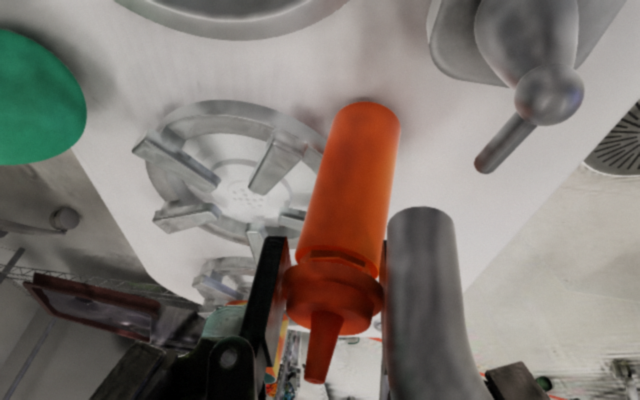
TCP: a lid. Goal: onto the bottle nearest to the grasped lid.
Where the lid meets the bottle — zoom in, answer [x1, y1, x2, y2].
[220, 130, 490, 400]
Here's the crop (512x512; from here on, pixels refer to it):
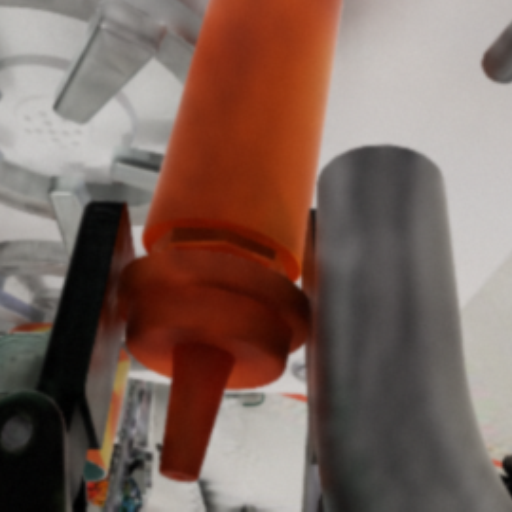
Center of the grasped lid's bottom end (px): (213, 296)
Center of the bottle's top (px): (216, 275)
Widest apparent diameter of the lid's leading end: 196 px
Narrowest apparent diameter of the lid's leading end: 89 px
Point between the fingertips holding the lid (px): (214, 232)
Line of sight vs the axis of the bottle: 63°
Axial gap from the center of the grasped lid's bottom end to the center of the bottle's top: 13 mm
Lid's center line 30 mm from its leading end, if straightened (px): (187, 472)
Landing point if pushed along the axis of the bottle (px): (223, 232)
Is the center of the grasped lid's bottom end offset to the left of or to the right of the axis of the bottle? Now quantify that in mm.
0 mm
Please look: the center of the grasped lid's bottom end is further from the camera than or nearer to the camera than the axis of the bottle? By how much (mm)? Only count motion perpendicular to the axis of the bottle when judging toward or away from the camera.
Nearer, 18 mm
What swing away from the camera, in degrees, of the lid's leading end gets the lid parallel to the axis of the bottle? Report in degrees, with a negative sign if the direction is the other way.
-1
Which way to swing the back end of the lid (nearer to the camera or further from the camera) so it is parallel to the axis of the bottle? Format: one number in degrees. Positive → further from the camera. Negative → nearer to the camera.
+1
